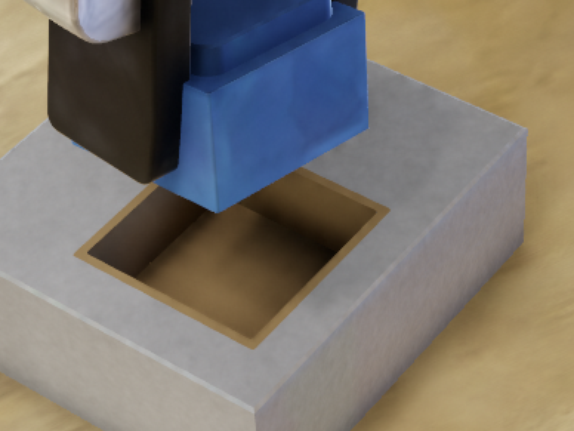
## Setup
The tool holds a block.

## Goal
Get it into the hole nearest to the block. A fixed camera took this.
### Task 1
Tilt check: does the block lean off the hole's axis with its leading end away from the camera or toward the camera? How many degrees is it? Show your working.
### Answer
If it were straight, the block would be seen about 48° from end-on
It's seen about 61° from end-on
Its top leans 61 - 48 = 13° away from the camera, so its leading end points toward the camera
Answer: toward, 13°

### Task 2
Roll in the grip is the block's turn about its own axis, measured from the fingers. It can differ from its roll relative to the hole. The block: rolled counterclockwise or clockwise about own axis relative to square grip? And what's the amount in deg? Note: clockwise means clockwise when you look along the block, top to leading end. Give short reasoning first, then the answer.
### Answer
Across its leading end, its midline runs from [141, 178] to [294, 96]
Square in the fingers, that would run from [144, 179] to [291, 95]
So it's rolled about 2° clockwise
Answer: clockwise, 2°

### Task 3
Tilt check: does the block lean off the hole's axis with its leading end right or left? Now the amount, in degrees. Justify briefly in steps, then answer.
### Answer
Leading end at [220, 136]
20 mm back along its center line: [210, 14]
If it were straight, that would be at [208, 32]
The difference has a component of 3.4 px right
At about 6.98 px/mm, that's 3.4 / 6.98 = 0.5 mm
Its top leans asin(0.5 / 20) = 1° that way, so its leading end points left
Answer: left, 1°

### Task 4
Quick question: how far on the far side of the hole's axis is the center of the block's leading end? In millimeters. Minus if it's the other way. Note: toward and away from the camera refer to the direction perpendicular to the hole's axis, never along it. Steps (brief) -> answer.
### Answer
Leading end at [220, 136], hole at [232, 232]
Gap along the axis ≈ 25.4 mm
Pushed straight in, it lands at [232, 255]
Its miss has a component of 23.1 px toward the camera
Scale that way ≈ 4.46 px/mm
Offset = 23.1 / 4.46 = 5.2 mm
Answer: -5.2

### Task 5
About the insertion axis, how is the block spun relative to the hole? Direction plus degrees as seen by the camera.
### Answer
CW 7°
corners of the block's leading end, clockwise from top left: [70, 144], [222, 66], [370, 128], [217, 214]
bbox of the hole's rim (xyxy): [85, 134, 378, 339]
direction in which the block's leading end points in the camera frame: [0.06, 0.82, 0.57]
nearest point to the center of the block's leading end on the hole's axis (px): [219, 113]
